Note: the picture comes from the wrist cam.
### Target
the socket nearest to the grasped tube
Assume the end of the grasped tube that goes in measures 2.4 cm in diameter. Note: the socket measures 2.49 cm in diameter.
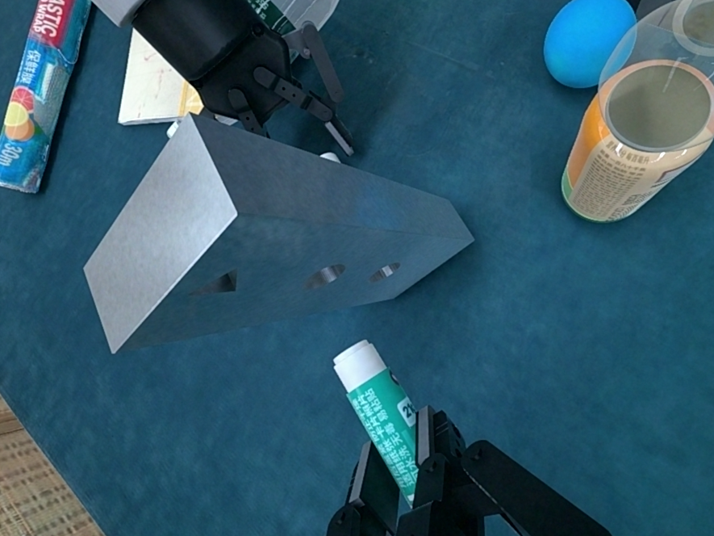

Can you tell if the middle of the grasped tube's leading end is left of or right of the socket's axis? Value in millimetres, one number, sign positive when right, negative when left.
-5.3

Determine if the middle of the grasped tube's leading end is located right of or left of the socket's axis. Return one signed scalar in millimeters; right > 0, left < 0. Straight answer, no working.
-5.3

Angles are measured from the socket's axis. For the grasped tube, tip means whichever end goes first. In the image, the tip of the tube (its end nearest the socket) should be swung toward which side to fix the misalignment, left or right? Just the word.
right

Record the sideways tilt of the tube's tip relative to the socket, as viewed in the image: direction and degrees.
Left, 3°

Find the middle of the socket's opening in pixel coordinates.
(324, 277)

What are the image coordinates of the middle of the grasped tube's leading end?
(350, 349)

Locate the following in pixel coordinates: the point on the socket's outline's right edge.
(345, 266)

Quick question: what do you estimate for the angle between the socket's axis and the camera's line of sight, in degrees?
71°

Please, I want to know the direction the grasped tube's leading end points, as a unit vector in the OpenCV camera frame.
[-0.54, -0.82, 0.21]

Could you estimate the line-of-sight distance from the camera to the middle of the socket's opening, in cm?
20.4 cm

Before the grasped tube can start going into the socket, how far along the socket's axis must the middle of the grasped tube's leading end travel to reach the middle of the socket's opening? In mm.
40.7 mm

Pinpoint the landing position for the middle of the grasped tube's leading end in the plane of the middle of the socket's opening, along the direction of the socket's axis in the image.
(314, 279)

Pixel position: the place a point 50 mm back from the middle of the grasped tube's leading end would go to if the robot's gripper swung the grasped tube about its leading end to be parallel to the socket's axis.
(399, 447)
